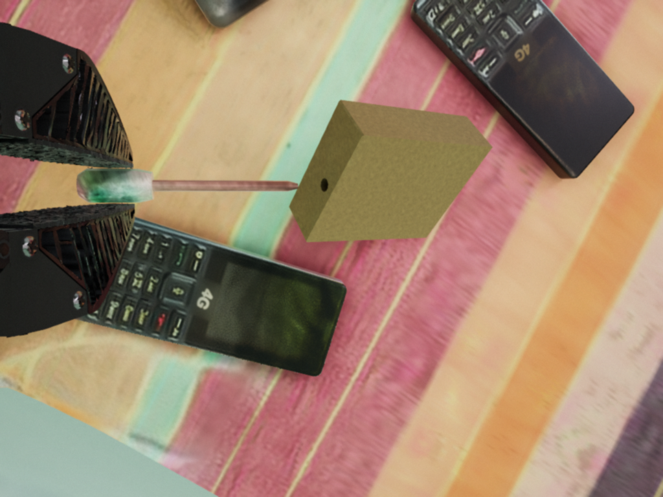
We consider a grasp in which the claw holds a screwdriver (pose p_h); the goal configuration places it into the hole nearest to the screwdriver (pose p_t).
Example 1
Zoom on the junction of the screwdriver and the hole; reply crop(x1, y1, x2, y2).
crop(210, 130, 360, 280)
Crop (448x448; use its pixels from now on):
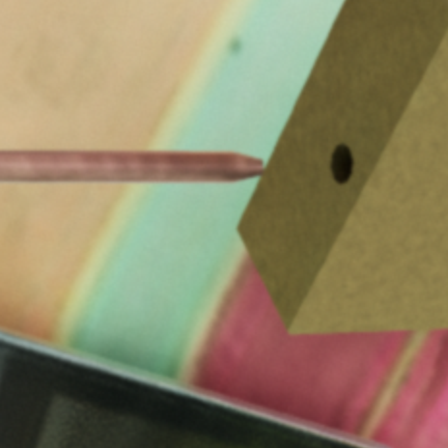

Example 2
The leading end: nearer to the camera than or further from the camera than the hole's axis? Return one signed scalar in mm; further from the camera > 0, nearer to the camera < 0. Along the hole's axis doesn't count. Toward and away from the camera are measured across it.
+8

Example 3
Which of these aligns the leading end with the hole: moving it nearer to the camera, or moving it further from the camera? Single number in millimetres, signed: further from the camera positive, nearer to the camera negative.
-8

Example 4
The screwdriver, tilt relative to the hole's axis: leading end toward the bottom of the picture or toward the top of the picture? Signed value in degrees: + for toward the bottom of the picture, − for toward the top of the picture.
-1

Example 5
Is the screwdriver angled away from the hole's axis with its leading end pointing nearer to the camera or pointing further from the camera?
Nearer

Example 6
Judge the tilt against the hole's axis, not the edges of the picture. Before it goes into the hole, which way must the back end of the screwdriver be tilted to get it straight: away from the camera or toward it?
The back end must be tilted 22° toward the camera.

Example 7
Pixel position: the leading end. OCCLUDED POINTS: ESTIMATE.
[262, 167]

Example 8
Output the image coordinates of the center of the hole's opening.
[341, 163]

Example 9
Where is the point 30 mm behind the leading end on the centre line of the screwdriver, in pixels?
[16, 166]

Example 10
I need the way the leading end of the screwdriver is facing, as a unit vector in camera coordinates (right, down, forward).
[0.98, -0.02, 0.19]

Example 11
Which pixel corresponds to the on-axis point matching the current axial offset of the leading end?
[295, 162]

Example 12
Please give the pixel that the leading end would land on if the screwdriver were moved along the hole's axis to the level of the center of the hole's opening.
[307, 168]
